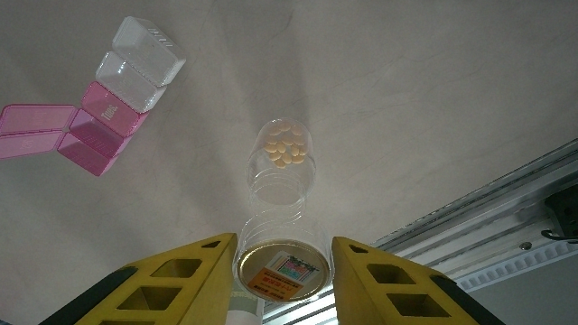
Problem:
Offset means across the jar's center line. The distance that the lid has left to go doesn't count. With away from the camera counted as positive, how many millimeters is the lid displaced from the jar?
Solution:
-6 mm
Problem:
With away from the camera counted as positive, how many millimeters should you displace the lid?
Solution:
6 mm
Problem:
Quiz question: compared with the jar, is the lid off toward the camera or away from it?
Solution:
Toward it
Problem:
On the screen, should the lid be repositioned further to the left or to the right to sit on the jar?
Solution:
It should be repositioned further to the left.
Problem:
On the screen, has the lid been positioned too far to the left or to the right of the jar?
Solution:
It has been positioned too far to the right.
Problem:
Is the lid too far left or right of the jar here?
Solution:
right
